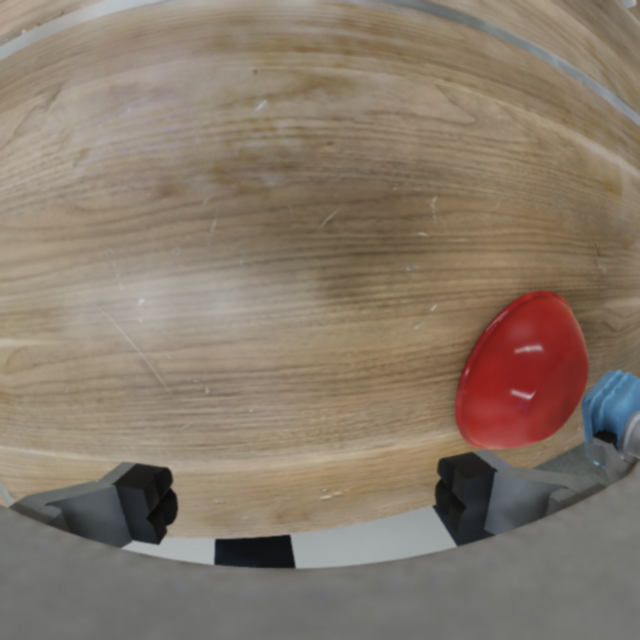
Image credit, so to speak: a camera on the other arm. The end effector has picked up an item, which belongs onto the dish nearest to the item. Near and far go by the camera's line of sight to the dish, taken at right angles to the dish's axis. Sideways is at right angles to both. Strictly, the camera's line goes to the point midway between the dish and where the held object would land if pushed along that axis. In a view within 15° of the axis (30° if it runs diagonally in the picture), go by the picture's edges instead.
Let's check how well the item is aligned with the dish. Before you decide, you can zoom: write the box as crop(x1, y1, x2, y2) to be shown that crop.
crop(430, 320, 640, 530)
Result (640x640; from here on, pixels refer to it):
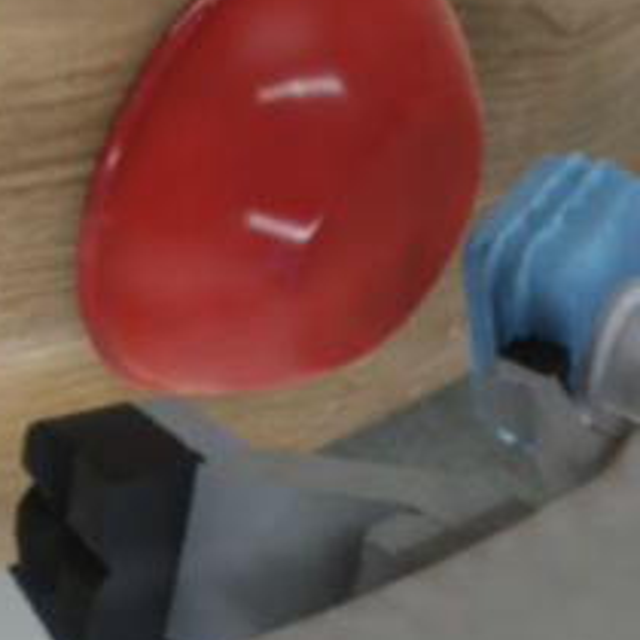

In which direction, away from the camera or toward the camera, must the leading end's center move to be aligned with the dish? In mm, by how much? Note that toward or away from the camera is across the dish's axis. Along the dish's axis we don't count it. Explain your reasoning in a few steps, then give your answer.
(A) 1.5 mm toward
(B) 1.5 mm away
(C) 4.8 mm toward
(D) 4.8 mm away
Leading end at (511, 286), dish at (397, 239)
Gap along the axis ≈ 41.9 mm
Pushed straight on, it lands at (402, 215)
Its miss has a component of 7.5 px toward the camera
Scale that way ≈ 1.55 px/mm
Offset = 7.5 / 1.55 = 4.8 mm
=> D

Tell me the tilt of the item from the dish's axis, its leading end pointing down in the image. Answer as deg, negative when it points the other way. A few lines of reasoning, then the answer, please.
Leading end at (511, 286)
30 mm back along its center line: (601, 319)
If it were straight, that would be at (596, 344)
The difference has a component of 23.7 px up in the image
At about 4.34 px/mm, that's 23.7 / 4.34 = 5.5 mm
Its tail end leans asin(5.5 / 30) = 11° that way, so its leading end points down in the image
=> 11

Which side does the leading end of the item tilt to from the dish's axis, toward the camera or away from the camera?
away

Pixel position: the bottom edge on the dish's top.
(312, 371)

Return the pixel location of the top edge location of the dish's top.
(472, 100)

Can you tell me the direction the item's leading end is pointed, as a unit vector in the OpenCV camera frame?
[-0.11, -0.05, 0.99]

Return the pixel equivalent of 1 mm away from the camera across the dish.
1.5

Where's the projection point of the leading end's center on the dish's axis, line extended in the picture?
(503, 312)

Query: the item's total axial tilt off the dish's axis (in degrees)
15°
